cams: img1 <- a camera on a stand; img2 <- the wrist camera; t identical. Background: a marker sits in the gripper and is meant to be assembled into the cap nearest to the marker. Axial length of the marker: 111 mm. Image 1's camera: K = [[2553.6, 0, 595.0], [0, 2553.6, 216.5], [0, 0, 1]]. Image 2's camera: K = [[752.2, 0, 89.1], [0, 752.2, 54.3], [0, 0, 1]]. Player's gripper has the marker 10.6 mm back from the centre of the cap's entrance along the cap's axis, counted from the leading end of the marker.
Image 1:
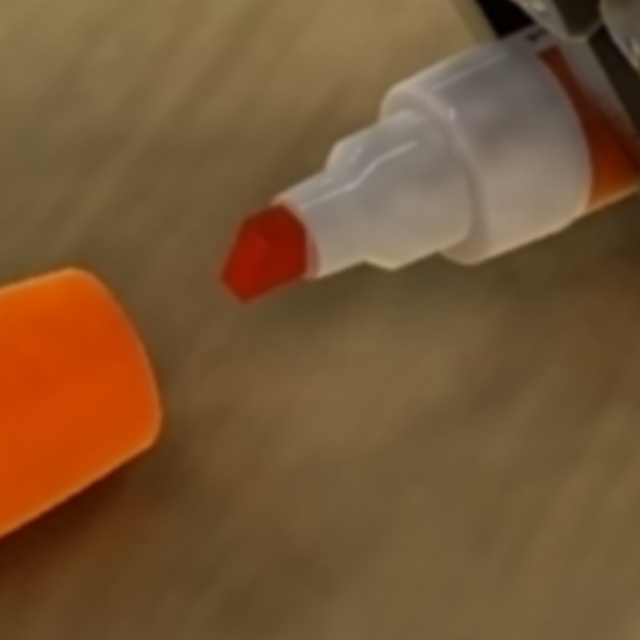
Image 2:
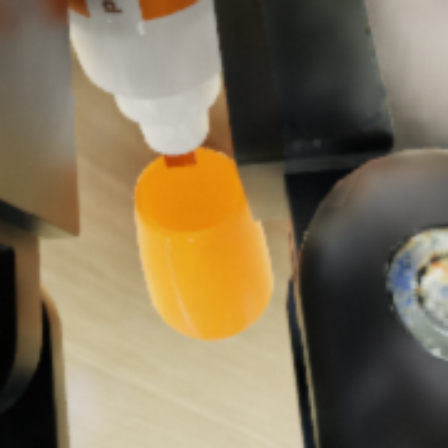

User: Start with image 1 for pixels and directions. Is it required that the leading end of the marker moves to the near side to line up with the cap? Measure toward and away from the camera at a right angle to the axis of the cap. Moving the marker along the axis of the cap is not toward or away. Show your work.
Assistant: Image 1: leading end at (230, 276), cap at (111, 356)
Image 2: leading end at (182, 156), cap at (189, 190)
Let g be the gap along the axis, d the offset away from image 1's camera, and s the offset downward in image 1
s ≈ -1.9 mm
In image 1 it looks 10.8 mm out along the axis: 0.95 g - 0.32 d = 10.8
In image 2 it looks 4.0 mm out along the axis: 0.61 g + 0.63 d + 0.48 s = 4.0
Solving: g = 10.6 mm, d = -2.4 mm
Answer: No
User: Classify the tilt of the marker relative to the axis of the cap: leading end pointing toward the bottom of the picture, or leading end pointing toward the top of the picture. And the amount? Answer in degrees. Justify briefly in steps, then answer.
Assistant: Leading end at (230, 276)
30 mm back along its center line: (536, 137)
If it were straight, that would be at (536, 140)
The difference has a component of 2.5 px toward the top of the picture
At about 11.9 px/mm, that's 2.5 / 11.9 = 0.2 mm
Its back end leans asin(0.2 / 30) = 0° that way
Answer: 0°
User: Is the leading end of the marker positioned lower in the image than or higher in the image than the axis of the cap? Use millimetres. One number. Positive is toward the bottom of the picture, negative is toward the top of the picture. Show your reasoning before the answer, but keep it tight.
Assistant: Leading end at (230, 276), cap at (111, 356)
Gap along the axis ≈ 10.6 mm
Pushed straight in, it lands at (110, 330)
Its miss has a component of 24.4 px toward the top of the picture
Scale that way ≈ 13.04 px/mm
Offset = 24.4 / 13.04 = 1.9 mm
Answer: -1.9
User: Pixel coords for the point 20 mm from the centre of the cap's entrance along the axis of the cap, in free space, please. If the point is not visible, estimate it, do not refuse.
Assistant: (328, 258)
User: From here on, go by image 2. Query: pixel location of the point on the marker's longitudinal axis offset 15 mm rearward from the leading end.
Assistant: (163, 66)
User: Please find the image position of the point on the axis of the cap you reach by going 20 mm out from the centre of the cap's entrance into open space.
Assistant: (167, 83)
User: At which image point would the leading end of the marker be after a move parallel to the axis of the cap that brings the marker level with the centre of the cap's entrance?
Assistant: (193, 209)
